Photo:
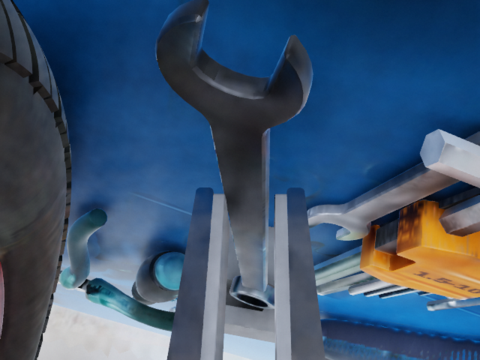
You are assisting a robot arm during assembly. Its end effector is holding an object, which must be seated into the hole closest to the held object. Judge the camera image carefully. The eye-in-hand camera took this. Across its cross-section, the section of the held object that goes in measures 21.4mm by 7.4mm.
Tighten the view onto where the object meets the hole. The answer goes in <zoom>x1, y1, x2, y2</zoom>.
<zoom>200, 210, 350, 360</zoom>
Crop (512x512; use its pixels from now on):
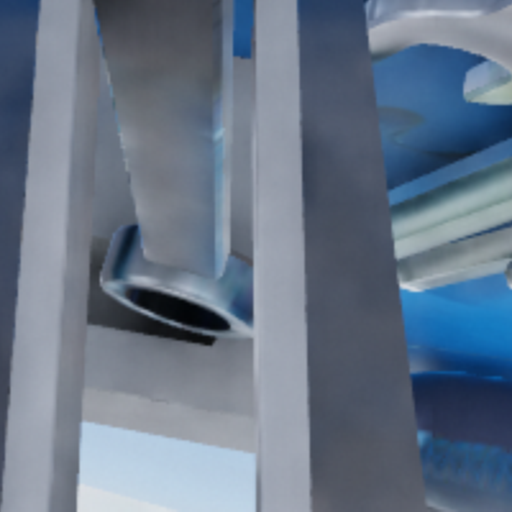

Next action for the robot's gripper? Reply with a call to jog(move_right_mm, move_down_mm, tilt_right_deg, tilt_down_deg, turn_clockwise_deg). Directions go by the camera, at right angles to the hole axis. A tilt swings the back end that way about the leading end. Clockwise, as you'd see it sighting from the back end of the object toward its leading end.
jog(-8.3, -3.4, -1, 0, -6)

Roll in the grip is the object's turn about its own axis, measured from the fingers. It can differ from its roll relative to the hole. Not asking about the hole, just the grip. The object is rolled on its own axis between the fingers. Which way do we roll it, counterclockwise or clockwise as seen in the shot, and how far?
Counterclockwise, 15.8°
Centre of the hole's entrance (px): [131, 286]
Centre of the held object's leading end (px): [189, 302]
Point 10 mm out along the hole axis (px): [125, 268]
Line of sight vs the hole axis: 14.3°
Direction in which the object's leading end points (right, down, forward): [0.06, 0.46, 0.89]
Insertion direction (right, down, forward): [0.08, 0.45, 0.89]

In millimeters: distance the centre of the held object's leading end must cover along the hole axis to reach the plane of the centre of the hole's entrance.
Hard to tell when looking along the axis: probably 0 to 17 mm. A side view would help.
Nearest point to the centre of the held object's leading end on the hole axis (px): [128, 278]
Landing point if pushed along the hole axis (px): [191, 310]
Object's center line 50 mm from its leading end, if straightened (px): [168, 194]
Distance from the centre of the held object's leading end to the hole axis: 9 mm
